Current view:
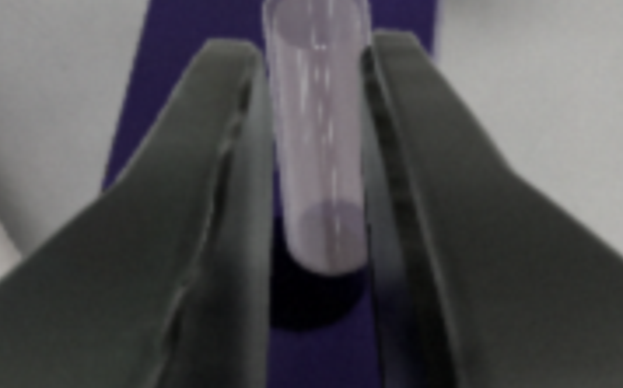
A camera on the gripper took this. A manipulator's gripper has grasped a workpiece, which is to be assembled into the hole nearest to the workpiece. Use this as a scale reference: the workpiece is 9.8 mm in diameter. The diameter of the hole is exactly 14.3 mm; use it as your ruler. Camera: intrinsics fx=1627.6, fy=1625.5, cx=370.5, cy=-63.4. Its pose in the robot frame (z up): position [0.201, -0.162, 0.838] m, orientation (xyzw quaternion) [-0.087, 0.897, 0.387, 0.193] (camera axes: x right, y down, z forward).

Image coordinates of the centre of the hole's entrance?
(300, 270)
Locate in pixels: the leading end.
(334, 233)
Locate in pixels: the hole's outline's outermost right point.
(369, 264)
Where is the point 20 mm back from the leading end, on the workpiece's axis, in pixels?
(324, 112)
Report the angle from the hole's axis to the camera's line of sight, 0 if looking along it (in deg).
32
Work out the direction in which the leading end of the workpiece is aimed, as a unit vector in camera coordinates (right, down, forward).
[0.03, 0.70, 0.71]
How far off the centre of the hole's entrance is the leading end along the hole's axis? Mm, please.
5.3 mm
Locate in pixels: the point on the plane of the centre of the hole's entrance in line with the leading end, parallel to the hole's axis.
(335, 262)
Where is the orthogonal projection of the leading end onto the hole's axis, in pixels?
(298, 242)
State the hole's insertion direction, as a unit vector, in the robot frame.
[-0.03, 1.00, 0.00]
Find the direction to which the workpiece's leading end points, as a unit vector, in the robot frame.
[-0.04, 1.00, 0.00]
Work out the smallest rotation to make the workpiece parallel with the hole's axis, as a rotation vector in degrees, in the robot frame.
[0, 0, -1]
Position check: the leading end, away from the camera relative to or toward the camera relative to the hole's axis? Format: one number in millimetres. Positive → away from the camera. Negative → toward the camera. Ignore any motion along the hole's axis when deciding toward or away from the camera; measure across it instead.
0.6
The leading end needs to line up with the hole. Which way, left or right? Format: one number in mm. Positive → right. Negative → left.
-3.7
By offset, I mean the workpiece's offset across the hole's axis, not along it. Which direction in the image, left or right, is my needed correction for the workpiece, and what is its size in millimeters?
Left, 3.7 mm
